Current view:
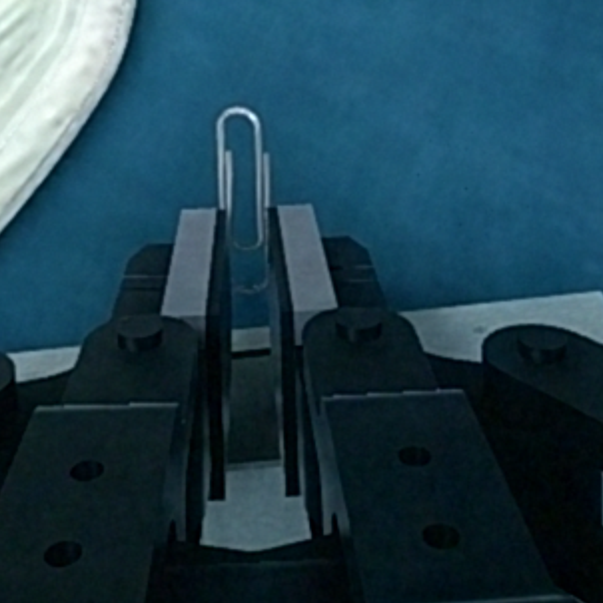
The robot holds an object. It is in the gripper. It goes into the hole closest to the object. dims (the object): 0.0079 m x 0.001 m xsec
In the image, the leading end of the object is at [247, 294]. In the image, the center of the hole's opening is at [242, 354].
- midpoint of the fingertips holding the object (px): [248, 291]
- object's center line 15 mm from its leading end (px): [244, 196]
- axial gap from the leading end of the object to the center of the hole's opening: 11.6 mm
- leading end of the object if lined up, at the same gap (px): [230, 283]
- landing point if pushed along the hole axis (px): [260, 367]

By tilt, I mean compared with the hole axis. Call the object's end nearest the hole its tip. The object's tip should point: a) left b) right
b

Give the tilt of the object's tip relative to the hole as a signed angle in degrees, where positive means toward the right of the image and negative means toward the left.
-8°

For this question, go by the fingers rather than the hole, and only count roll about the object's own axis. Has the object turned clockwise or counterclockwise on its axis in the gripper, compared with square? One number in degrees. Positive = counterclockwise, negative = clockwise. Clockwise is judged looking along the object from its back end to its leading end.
-17

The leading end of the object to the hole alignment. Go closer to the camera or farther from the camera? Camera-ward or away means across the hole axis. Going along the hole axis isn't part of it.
farther

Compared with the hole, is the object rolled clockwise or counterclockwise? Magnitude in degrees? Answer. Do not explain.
9 degrees clockwise
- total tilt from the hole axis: 8 degrees
